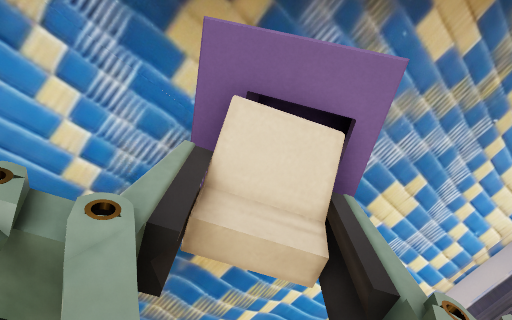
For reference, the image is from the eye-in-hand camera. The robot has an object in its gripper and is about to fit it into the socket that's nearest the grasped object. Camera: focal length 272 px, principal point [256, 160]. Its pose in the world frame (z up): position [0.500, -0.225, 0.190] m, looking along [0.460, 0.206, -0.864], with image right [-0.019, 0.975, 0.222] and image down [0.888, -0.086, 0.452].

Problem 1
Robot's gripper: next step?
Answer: Swing the object's rear end 15.7 degrees to the left, pivoting on its leading end. Turn it 6.8 degrees anticlockwise, as seen from its rear end. Move the object 4.0 mm to the right. Then guide it straight in.
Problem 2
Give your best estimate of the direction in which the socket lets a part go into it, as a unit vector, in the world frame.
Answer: [0.10, 0.51, -0.85]
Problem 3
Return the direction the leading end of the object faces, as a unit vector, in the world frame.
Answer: [0.10, 0.26, -0.96]
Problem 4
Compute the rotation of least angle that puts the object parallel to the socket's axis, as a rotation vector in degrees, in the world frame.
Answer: [16, -1, 1]
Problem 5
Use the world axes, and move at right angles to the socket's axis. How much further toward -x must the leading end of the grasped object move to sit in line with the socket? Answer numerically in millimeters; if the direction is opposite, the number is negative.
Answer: -0.3
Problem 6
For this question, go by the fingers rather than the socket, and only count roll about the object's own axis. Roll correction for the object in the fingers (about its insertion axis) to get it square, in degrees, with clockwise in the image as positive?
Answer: 1.6°
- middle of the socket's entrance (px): [286, 155]
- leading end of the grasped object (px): [269, 164]
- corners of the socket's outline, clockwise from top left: [247, 90], [356, 119], [321, 215], [230, 183]
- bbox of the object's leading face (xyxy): [204, 94, 343, 223]
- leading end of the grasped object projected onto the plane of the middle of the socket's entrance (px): [278, 153]
